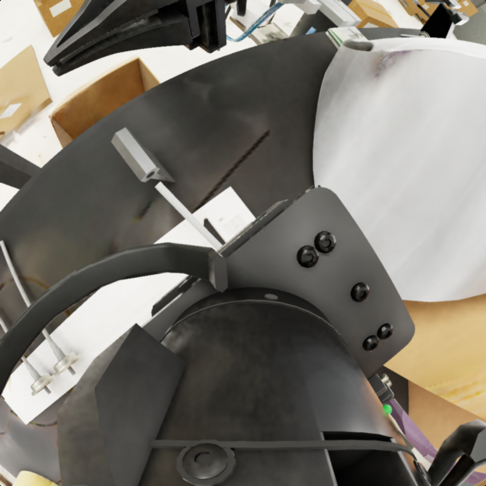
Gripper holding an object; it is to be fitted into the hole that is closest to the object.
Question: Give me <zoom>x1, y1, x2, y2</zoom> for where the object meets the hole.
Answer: <zoom>110, 130, 210, 230</zoom>
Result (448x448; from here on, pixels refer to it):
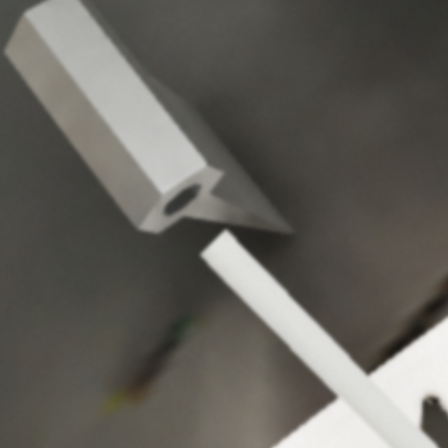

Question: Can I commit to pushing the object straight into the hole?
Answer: Not yet. Swing the object's rear end 5° to the left and 16° nearer to the camera, pivoting on its leading end. Then guide it straight in.

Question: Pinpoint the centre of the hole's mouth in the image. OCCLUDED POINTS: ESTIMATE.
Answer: (181, 200)

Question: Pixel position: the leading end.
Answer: (213, 242)

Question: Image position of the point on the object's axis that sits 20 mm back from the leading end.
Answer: (320, 353)

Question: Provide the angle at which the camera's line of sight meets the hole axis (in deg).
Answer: 72

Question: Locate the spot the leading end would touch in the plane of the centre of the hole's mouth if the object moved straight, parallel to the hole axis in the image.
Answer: (180, 200)
